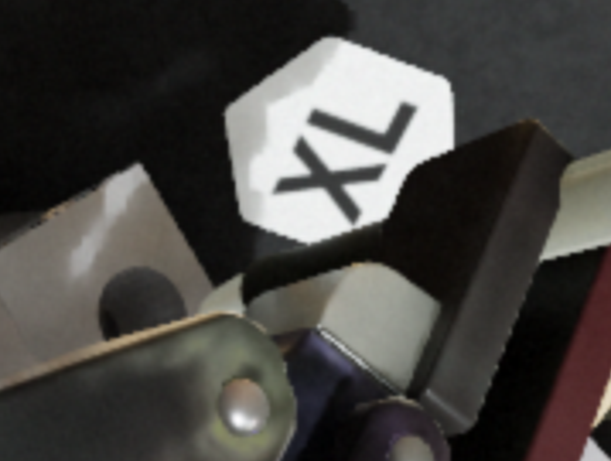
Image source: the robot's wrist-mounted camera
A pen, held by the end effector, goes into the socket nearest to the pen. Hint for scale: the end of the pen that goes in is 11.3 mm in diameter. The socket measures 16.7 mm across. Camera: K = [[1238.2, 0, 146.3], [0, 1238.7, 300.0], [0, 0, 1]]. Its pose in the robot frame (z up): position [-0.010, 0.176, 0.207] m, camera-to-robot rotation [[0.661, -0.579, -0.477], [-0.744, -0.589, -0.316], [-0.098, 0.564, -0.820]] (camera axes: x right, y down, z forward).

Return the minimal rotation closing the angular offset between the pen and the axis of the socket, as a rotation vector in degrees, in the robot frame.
[0, 2, 0]
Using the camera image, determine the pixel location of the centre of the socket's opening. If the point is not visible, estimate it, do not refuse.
(143, 317)
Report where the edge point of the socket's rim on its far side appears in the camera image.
(184, 303)
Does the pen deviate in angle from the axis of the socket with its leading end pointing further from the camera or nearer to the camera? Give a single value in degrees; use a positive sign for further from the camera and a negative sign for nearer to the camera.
1
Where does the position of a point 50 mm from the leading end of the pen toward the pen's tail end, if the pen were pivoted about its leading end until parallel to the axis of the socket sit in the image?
(418, 241)
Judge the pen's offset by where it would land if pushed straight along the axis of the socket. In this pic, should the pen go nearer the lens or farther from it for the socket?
Nearer
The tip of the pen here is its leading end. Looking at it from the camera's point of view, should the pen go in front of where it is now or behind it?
front
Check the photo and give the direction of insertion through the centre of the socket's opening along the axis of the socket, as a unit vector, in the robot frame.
[-0.85, 0.00, -0.53]
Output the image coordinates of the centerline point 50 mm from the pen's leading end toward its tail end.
(414, 252)
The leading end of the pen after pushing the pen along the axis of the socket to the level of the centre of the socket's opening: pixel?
(202, 312)
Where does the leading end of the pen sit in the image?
(208, 310)
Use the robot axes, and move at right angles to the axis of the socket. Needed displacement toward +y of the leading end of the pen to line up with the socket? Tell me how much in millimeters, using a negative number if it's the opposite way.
9
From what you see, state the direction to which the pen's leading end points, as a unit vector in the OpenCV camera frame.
[-0.49, 0.16, 0.85]
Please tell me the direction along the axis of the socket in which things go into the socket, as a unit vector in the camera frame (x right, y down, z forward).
[-0.51, 0.19, 0.84]
